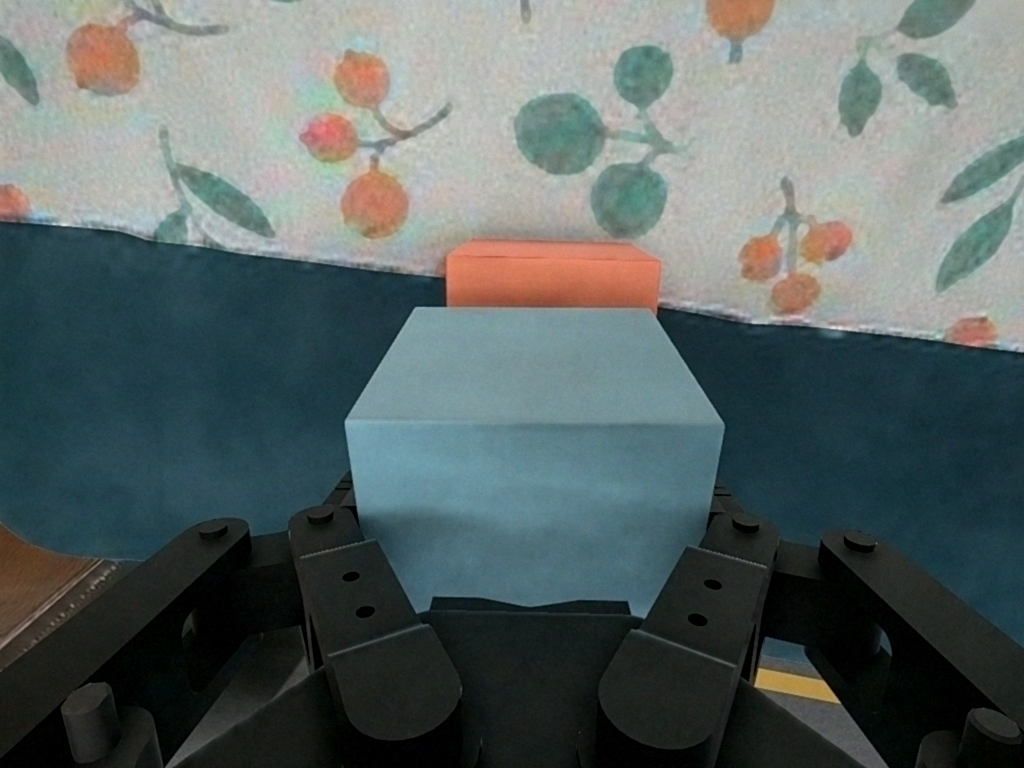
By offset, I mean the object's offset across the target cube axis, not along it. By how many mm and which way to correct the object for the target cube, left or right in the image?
6 mm right

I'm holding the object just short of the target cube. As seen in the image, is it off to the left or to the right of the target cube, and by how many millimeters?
To the left, 6 mm

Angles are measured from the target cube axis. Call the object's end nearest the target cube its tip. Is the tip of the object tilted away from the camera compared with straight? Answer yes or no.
no

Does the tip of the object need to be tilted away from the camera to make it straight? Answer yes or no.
yes

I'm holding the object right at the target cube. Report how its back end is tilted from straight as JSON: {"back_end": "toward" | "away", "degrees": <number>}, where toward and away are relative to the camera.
{"back_end": "away", "degrees": 7}

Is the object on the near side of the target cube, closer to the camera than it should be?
No
